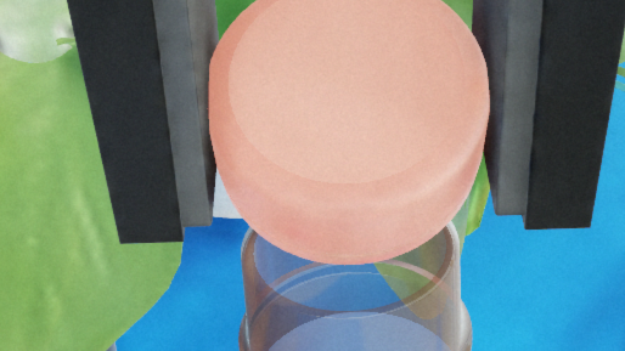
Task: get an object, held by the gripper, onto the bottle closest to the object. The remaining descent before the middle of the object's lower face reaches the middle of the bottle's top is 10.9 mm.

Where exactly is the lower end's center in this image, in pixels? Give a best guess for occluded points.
(347, 147)
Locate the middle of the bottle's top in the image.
(349, 245)
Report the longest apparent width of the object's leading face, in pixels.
262 px
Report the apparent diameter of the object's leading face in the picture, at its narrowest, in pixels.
228 px
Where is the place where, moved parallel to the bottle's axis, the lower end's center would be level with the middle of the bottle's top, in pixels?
(351, 222)
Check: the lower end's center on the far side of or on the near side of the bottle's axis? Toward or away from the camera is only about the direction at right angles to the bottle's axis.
Far side
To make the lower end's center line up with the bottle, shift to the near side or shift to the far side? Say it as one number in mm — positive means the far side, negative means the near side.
-4.3
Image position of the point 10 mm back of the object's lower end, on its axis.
(346, 102)
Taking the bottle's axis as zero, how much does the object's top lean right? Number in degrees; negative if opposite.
1
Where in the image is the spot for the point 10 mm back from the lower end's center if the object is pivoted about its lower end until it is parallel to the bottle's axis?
(344, 72)
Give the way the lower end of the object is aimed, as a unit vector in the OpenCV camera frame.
[0.06, 0.44, 0.90]
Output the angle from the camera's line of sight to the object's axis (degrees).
29°
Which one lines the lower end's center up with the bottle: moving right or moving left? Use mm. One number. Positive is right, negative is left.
-0.4
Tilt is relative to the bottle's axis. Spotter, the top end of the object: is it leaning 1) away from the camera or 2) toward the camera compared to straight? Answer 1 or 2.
2
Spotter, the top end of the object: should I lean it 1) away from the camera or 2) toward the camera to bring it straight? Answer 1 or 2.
1
